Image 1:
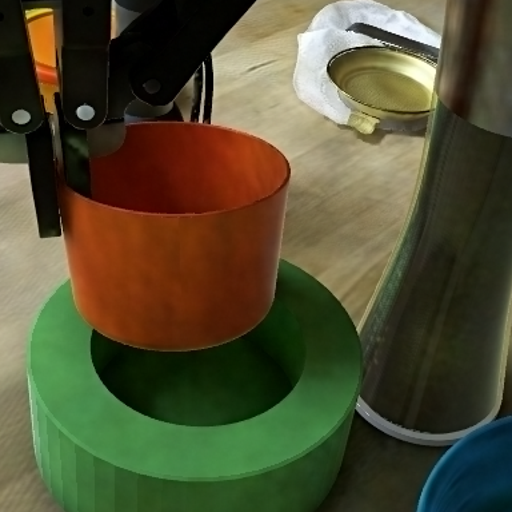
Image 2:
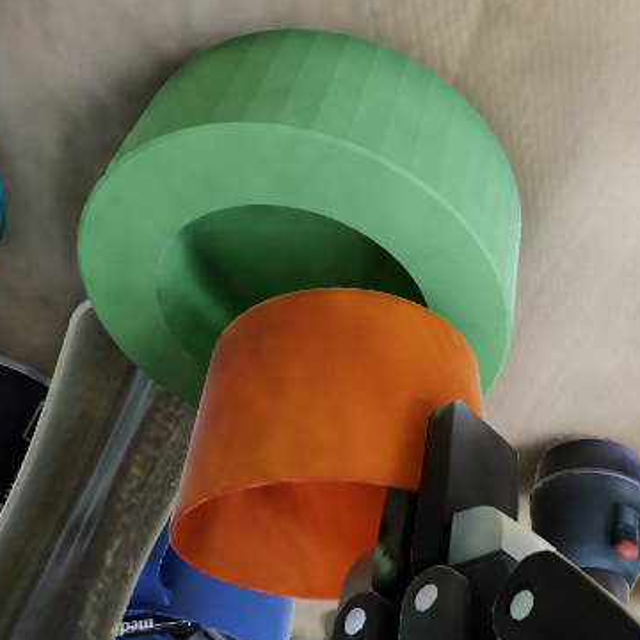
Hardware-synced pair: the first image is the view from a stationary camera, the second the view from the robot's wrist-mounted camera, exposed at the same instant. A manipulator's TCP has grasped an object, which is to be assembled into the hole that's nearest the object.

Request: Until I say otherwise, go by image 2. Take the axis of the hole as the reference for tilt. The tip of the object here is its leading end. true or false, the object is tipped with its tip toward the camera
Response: true

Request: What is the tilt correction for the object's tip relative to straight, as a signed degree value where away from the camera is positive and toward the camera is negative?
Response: +5.6°

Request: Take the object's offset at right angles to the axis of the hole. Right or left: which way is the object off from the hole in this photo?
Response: It's off to the right.

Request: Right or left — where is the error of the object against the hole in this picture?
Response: Right

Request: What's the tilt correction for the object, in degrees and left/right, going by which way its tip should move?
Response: 9.8° right

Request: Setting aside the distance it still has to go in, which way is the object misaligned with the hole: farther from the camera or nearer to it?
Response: Farther

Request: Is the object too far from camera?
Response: Yes

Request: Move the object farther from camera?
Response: No
